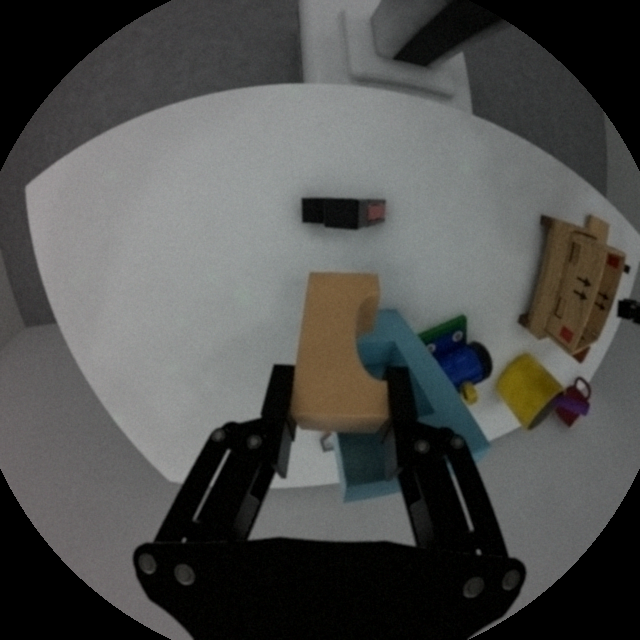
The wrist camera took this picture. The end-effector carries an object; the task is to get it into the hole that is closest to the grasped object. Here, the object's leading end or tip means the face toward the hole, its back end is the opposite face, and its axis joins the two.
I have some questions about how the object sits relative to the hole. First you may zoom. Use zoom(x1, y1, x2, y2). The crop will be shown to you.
zoom(160, 220, 520, 580)
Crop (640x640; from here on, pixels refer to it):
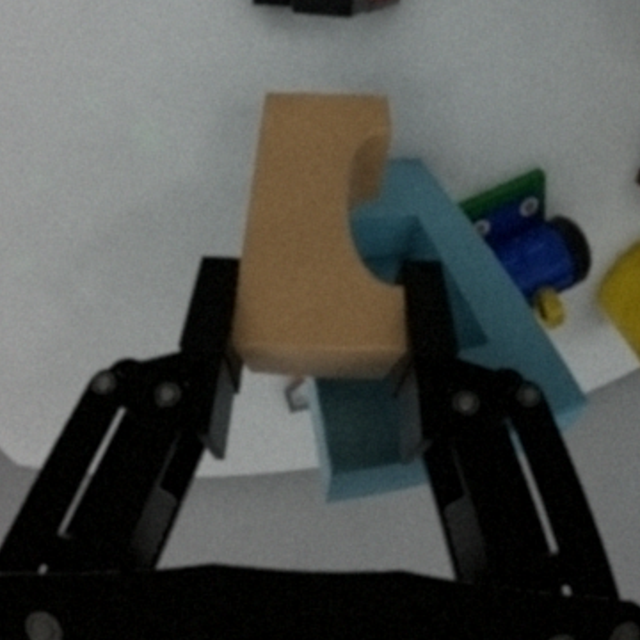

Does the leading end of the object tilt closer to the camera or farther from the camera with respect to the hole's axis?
Farther

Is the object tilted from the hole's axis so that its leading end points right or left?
Left

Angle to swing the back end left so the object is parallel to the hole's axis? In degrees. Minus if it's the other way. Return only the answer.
3.3

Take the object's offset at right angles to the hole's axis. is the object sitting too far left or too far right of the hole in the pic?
too far left

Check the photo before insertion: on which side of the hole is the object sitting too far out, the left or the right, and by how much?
The left, 23 mm

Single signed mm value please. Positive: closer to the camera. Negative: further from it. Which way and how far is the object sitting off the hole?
15

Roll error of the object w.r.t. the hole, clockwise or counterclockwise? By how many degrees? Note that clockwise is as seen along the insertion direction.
Clockwise, 11.1°

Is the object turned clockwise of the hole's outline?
Yes.
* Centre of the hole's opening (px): (403, 276)
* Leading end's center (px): (321, 260)
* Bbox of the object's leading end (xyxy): [250, 164, 381, 379]
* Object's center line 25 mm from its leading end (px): (323, 206)
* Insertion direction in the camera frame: [0.02, 0.87, 0.49]
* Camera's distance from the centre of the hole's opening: 13.0 cm
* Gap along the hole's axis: 16 mm
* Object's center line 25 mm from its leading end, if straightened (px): (324, 171)
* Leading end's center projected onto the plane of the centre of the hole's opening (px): (319, 303)
